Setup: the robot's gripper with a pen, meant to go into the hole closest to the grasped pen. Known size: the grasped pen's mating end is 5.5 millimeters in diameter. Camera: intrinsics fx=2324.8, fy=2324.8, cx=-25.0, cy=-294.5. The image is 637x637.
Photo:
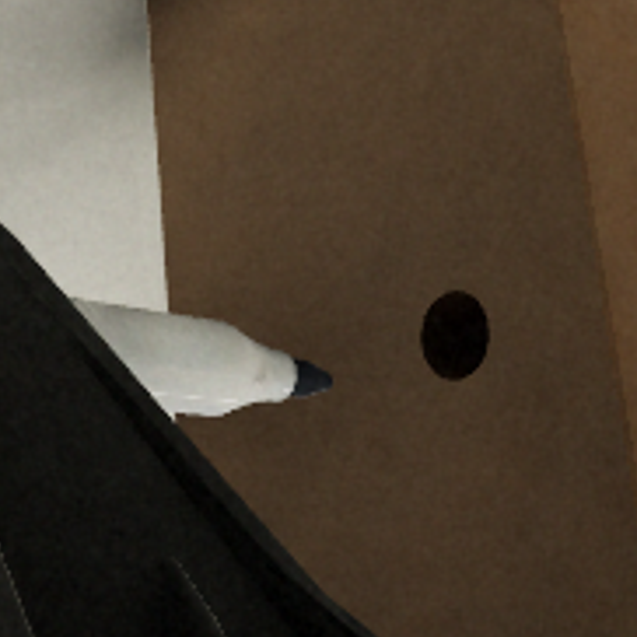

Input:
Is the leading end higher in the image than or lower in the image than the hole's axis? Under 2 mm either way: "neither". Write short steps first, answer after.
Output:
Leading end at [329, 381], hole at [454, 335]
Gap along the axis ≈ 14.2 mm
Pushed straight in, it lands at [433, 401]
Its miss has a component of 68.5 px down in the image
Scale that way ≈ 10.85 px/mm
Offset = 68.5 / 10.85 = 6.3 mm
Answer: Lower
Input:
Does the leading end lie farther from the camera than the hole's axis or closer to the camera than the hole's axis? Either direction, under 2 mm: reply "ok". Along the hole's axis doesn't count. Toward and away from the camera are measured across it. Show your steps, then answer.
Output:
Leading end at [329, 381], hole at [454, 335]
Gap along the axis ≈ 14.2 mm
Pushed straight in, it lands at [433, 401]
Its miss has a component of 11.9 px farther from the camera
Scale that way ≈ 8.15 px/mm
Offset = 11.9 / 8.15 = 1.5 mm
Answer: ok
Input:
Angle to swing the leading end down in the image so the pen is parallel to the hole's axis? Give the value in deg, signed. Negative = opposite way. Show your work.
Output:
Leading end at [329, 381]
20 mm back along its center line: [175, 363]
If it were straight, that would be at [170, 352]
The difference has a component of 9.2 px down in the image
At about 11.94 px/mm, that's 9.2 / 11.94 = 0.8 mm
Its rear end leans asin(0.8 / 20) = 2° that way, so its leading end points up in the image
Answer: +2
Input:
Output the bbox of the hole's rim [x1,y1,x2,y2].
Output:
[421, 291, 489, 380]
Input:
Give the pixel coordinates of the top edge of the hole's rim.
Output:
[460, 291]
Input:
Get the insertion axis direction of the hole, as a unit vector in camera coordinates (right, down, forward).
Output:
[0.78, 0.29, 0.56]
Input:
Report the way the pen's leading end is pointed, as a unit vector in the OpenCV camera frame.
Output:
[0.76, 0.26, 0.60]
